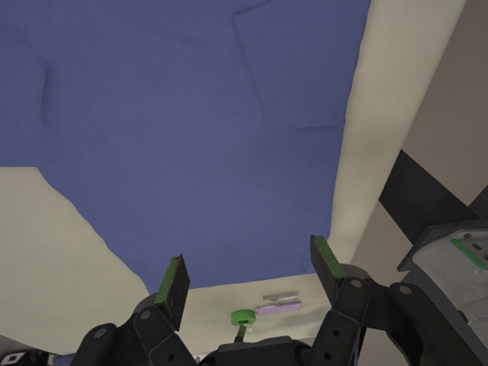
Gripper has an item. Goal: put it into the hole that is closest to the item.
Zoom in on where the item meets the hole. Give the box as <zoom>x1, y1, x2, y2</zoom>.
<zoom>200, 266, 300, 366</zoom>
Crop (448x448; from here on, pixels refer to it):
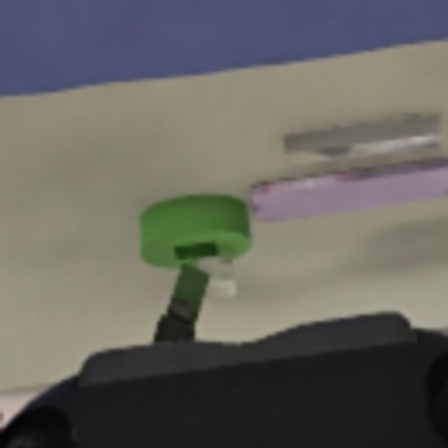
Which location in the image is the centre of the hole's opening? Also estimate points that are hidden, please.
[196, 250]
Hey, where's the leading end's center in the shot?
[214, 262]
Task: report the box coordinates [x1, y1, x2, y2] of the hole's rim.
[173, 240, 218, 260]
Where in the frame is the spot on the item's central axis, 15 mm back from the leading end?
[216, 285]
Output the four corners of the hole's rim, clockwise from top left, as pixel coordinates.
[173, 246], [216, 240], [218, 255], [177, 260]
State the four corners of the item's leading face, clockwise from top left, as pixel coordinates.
[196, 259], [231, 254], [231, 266], [196, 271]
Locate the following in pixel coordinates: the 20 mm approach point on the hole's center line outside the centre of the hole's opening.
[198, 280]
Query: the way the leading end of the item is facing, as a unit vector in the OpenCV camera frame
[-0.11, -0.66, 0.74]
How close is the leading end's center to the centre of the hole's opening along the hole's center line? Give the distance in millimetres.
8.0 mm
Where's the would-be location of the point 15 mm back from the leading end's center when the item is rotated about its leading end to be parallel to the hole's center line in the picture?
[216, 285]
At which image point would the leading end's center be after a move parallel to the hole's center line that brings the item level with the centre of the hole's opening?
[213, 251]
